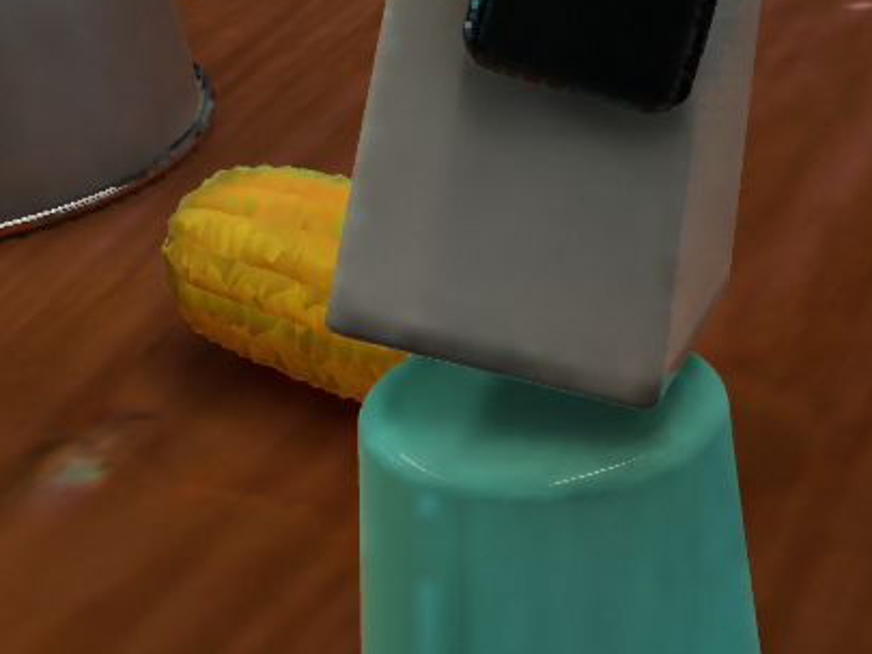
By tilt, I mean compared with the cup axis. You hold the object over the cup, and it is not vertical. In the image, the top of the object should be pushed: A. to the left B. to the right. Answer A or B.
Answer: A
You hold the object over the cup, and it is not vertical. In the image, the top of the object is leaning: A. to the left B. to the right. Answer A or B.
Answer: B
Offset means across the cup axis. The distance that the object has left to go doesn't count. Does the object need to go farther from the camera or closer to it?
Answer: Closer to the camera, by 5.6 mm.
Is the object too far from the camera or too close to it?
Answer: Too far from the camera, by 5.6 mm.
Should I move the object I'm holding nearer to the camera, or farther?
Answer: I should move it nearer.
